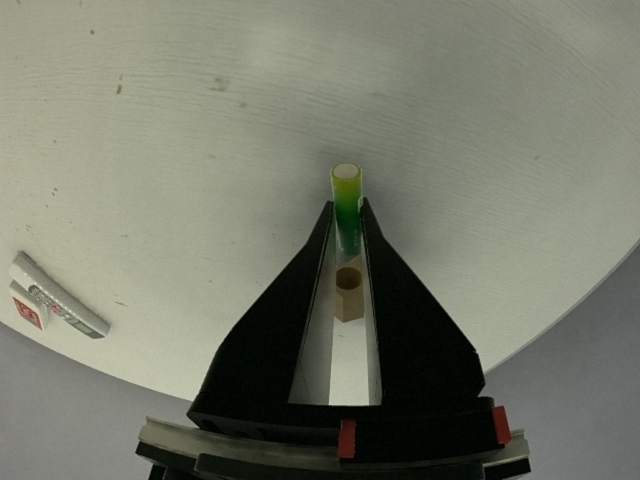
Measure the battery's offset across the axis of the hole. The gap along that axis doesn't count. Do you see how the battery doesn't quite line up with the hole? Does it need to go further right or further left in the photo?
It needs to go further left.

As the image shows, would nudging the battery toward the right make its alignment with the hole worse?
Yes

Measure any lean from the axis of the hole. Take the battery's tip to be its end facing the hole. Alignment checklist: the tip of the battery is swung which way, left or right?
right

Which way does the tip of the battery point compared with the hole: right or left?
Right

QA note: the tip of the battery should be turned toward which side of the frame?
Left

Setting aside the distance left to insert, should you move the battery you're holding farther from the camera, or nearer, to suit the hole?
Farther

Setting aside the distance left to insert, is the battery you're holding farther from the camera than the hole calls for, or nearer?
Nearer

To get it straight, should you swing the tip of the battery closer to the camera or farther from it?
closer

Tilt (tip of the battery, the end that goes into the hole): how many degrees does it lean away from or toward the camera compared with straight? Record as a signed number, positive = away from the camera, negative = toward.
9°

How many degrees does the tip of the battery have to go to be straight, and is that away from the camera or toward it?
9°, toward the camera
